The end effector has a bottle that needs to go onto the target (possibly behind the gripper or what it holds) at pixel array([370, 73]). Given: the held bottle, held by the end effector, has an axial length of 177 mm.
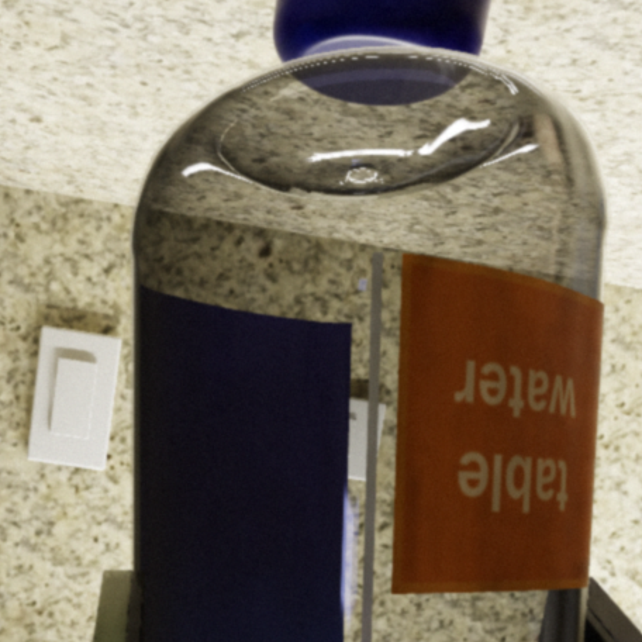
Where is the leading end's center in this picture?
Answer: (364, 131)
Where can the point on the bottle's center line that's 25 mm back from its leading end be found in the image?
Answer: (358, 306)
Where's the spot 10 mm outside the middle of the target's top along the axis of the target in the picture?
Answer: (358, 146)
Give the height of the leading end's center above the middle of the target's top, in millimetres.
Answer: 8.0
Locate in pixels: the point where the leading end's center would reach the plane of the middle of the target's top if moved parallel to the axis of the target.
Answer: (373, 73)
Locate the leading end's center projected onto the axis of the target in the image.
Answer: (361, 131)
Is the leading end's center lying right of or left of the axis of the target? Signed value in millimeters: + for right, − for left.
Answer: 0.4
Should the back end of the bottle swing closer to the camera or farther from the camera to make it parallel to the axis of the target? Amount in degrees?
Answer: 1° farther
